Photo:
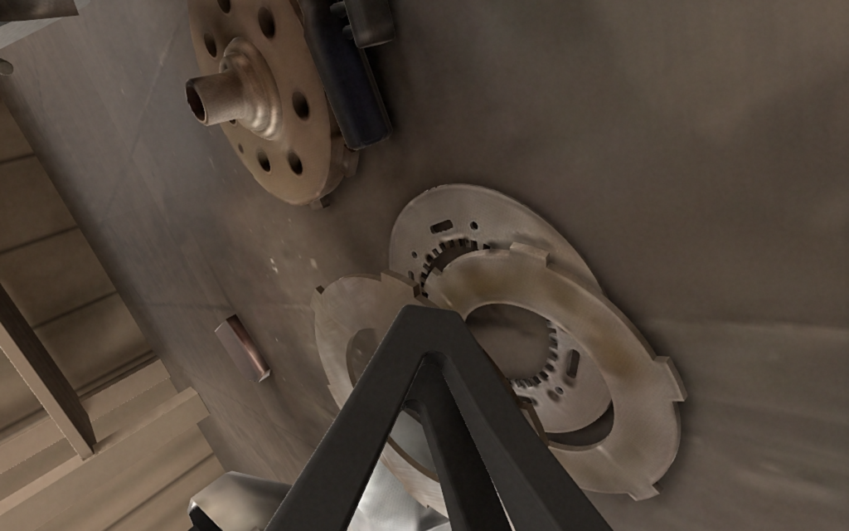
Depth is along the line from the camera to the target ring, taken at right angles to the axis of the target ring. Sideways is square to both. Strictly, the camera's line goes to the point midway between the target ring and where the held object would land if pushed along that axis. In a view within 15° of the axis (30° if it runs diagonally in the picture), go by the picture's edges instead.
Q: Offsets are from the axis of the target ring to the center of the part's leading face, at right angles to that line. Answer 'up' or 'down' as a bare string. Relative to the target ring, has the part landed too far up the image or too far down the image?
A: up
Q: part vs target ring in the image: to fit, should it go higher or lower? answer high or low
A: low
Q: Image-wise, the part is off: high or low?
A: High
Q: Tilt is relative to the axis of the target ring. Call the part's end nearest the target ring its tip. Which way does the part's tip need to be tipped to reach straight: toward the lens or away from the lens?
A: Toward the lens, by 3°.
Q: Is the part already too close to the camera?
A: No
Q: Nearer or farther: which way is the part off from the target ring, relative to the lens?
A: Farther
